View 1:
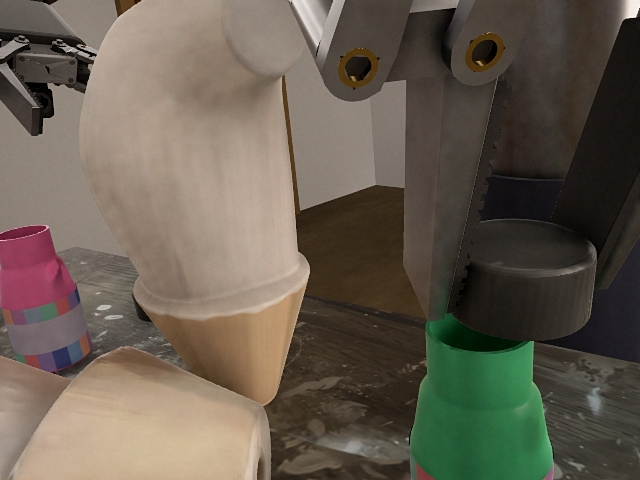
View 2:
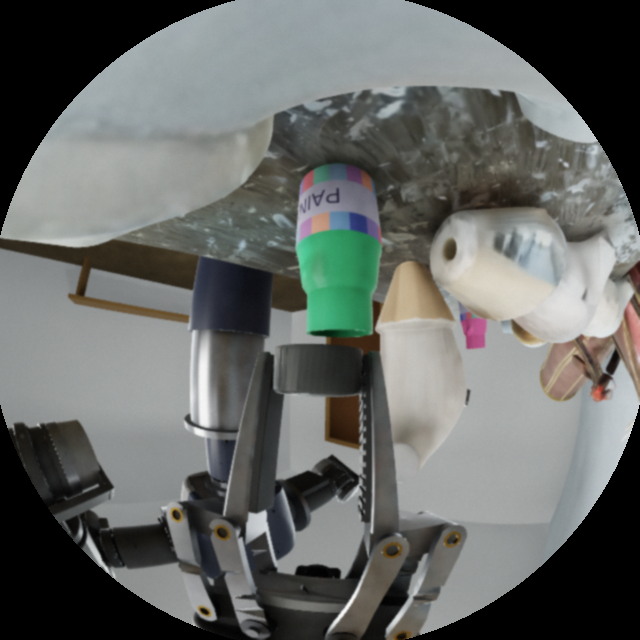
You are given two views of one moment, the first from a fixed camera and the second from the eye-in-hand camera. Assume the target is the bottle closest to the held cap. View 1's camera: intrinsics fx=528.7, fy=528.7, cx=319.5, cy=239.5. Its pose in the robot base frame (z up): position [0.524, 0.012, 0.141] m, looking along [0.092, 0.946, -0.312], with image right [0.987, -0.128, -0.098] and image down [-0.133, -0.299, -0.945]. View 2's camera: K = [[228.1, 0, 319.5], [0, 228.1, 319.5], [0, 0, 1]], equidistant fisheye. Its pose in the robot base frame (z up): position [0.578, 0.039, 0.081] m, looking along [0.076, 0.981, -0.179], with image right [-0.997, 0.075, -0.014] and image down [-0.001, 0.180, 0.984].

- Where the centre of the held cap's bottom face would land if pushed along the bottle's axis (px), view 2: (318, 332)
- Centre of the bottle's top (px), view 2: (339, 333)
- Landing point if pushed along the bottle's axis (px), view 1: (514, 328)
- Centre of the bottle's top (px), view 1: (478, 327)
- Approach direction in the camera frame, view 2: [0.01, -0.98, 0.18]
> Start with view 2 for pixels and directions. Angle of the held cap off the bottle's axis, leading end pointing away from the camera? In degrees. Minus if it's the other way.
4
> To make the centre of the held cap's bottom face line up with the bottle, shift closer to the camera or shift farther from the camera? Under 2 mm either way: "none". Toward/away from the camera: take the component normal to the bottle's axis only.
Farther
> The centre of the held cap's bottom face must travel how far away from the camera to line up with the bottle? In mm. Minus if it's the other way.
3
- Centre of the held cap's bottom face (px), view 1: (514, 303)
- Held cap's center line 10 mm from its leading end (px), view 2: (317, 375)
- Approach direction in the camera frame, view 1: [0.10, 0.95, 0.31]
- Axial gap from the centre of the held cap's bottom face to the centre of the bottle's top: 7 mm
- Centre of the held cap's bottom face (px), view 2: (318, 350)
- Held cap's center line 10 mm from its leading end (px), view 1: (516, 268)
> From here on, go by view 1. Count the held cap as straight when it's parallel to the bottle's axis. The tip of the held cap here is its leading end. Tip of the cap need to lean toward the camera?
Yes
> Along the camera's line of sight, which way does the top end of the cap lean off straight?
Toward the camera
